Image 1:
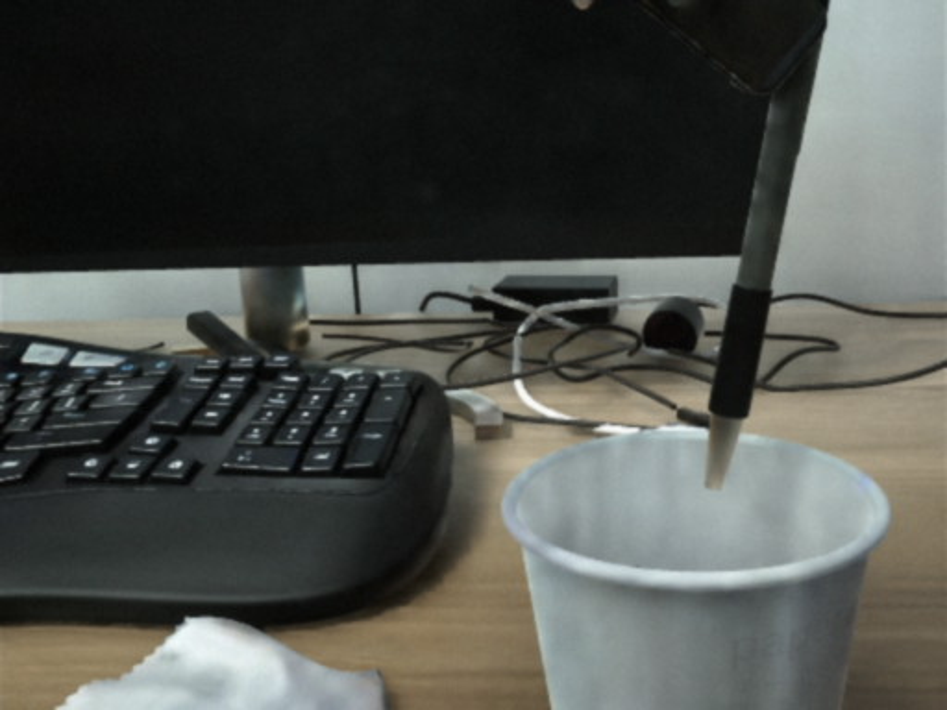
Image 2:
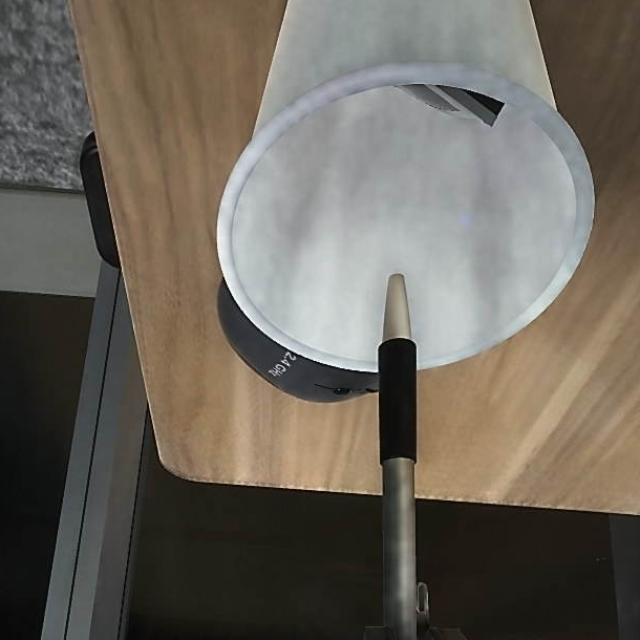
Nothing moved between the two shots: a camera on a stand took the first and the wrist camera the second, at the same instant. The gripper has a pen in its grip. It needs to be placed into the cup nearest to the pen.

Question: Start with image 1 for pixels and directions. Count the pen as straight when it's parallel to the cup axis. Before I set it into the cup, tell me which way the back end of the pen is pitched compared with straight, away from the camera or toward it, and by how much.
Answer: Away from the camera by 4°

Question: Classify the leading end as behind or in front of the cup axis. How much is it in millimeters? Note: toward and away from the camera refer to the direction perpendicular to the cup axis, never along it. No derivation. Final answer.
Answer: behind, 1 mm

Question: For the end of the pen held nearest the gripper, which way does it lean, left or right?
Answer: right

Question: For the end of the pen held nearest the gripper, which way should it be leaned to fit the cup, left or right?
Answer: left

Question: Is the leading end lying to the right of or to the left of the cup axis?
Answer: right

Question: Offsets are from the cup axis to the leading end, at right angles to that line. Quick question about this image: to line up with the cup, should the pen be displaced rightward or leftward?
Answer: It should be displaced leftward.

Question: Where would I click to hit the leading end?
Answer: (713, 487)

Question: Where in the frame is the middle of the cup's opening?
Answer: (689, 493)

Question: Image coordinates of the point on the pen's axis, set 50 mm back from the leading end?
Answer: (754, 280)

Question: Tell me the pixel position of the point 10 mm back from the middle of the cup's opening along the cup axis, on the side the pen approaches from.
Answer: (689, 453)

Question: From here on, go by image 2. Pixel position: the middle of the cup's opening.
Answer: (397, 257)

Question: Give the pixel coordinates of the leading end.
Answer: (396, 278)

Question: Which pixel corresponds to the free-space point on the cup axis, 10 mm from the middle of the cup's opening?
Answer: (396, 290)

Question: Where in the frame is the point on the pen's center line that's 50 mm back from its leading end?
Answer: (398, 468)

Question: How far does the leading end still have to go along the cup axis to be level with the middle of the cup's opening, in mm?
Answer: 1 mm

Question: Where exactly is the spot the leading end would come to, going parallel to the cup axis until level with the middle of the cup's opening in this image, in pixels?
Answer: (396, 274)

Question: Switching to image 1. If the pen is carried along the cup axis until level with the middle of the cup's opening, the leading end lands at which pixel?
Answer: (713, 491)
